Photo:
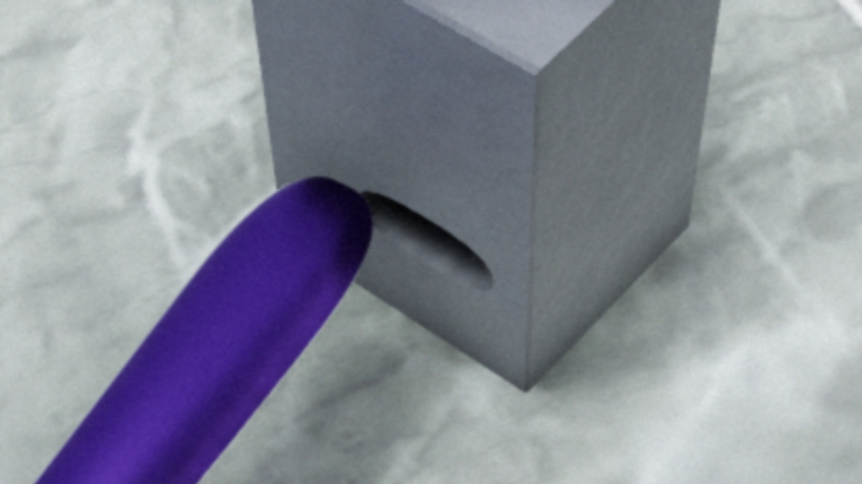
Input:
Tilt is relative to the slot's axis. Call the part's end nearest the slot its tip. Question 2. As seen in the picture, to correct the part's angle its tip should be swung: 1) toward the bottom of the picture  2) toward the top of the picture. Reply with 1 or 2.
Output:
1
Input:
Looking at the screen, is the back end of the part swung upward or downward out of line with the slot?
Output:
downward
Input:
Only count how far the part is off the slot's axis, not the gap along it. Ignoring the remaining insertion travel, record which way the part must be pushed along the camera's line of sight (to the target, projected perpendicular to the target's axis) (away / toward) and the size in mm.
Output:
Away, 7.1 mm
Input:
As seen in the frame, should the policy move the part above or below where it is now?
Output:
Below
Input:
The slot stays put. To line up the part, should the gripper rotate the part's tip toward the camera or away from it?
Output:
Rotate the tip 4° toward the camera.
